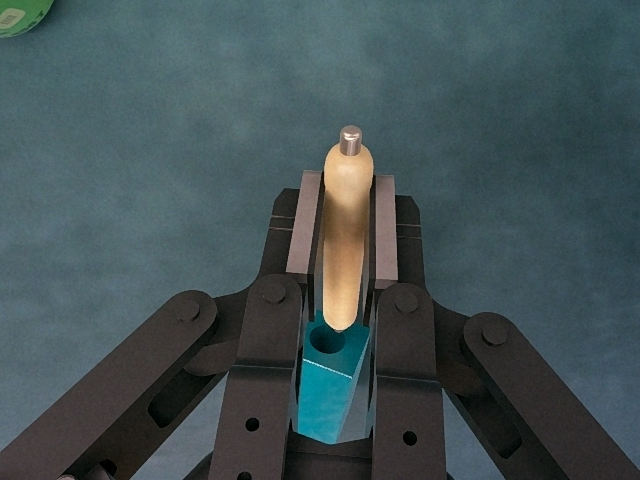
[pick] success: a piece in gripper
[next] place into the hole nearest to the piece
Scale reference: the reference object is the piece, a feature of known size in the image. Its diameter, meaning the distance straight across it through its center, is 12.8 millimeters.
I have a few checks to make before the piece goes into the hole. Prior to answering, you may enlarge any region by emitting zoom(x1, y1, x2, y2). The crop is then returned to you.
zoom(270, 220, 420, 370)
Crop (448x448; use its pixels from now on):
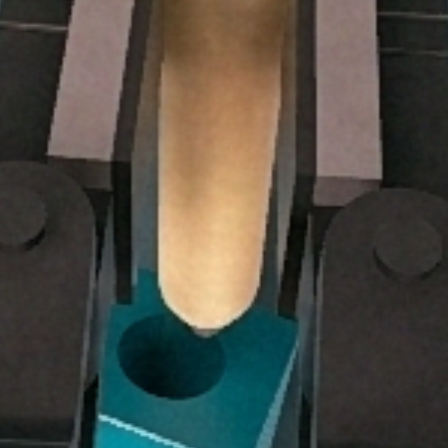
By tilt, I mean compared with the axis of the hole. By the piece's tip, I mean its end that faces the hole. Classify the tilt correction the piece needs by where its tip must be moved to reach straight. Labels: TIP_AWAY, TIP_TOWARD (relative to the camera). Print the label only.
TIP_TOWARD
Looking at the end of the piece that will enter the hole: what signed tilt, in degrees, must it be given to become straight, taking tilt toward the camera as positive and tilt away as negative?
14.3°
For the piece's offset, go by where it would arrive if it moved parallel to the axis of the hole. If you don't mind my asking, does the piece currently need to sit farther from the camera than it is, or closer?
closer
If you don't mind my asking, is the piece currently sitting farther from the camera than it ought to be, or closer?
farther
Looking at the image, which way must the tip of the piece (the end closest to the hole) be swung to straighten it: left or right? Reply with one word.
left
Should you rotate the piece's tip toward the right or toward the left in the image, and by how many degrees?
Toward the left, 4.3°
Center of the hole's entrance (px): [171, 355]
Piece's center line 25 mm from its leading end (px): [212, 224]
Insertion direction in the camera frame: [-0.12, 0.78, 0.61]
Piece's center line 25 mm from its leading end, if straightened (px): [235, 188]
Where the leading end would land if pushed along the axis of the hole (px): [203, 335]
